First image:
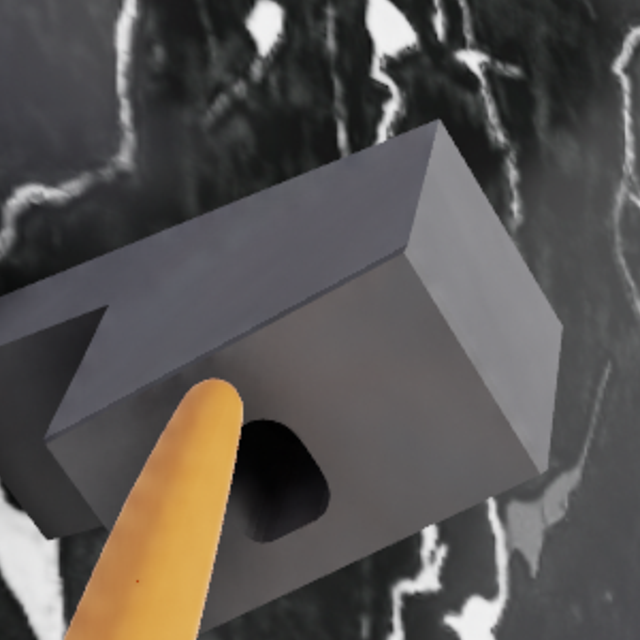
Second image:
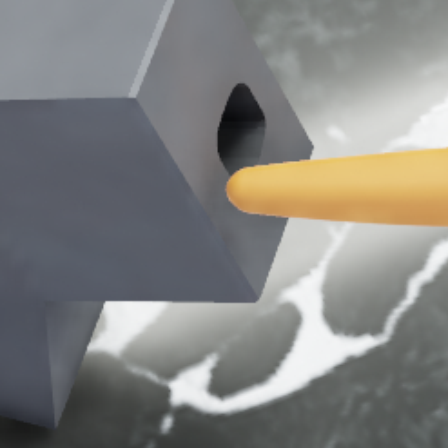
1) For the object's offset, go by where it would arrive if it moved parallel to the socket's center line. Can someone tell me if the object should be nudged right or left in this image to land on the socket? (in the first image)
It should be nudged right.

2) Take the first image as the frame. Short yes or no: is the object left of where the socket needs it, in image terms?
Yes

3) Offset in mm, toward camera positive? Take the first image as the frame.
7 mm

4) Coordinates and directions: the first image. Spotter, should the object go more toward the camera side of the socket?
No

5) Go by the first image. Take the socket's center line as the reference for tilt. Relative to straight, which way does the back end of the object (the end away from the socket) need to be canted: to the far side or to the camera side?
Camera side

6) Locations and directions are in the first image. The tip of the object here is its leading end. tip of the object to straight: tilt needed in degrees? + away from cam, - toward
+9°

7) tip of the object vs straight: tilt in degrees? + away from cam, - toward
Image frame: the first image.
-9°
